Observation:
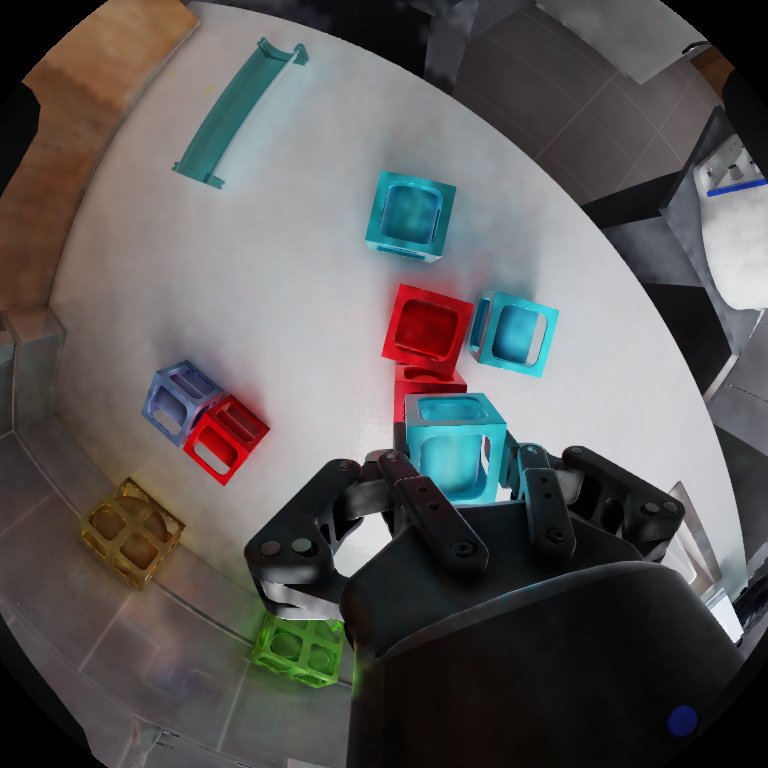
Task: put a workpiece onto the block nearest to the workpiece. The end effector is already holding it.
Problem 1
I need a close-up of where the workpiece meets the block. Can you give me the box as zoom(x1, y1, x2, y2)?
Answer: zoom(330, 340, 520, 530)
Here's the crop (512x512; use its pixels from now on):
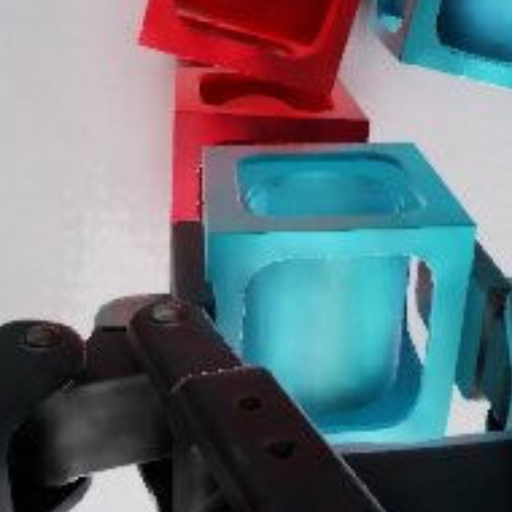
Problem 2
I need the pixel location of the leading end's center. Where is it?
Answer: [305, 242]
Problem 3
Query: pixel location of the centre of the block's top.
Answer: [267, 208]
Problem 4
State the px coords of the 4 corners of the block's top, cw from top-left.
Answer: [173, 111], [372, 117], [352, 296], [167, 292]
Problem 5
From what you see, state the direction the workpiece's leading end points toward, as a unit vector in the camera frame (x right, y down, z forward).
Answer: [0.01, -0.28, 0.96]
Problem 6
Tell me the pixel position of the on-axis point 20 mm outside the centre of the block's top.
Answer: [276, 244]
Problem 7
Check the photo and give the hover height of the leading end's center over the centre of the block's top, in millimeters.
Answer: 17 mm
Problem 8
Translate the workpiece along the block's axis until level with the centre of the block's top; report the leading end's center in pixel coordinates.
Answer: [296, 212]
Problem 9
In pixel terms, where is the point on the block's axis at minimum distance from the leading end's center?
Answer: [274, 238]
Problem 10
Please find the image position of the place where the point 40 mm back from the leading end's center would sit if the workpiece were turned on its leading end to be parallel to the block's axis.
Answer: [334, 336]
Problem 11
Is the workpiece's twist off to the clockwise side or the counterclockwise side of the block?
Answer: counterclockwise
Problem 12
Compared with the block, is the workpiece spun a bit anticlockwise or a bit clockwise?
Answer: anticlockwise
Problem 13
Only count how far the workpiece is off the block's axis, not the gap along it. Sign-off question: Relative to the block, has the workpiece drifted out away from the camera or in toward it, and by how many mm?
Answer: Out away from the camera, 3 mm
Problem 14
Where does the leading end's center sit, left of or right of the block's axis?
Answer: right
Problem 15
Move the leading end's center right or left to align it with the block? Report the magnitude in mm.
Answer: left, 6 mm
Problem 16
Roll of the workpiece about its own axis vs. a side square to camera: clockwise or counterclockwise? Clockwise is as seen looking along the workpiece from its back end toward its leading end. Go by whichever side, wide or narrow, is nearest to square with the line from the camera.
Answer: clockwise
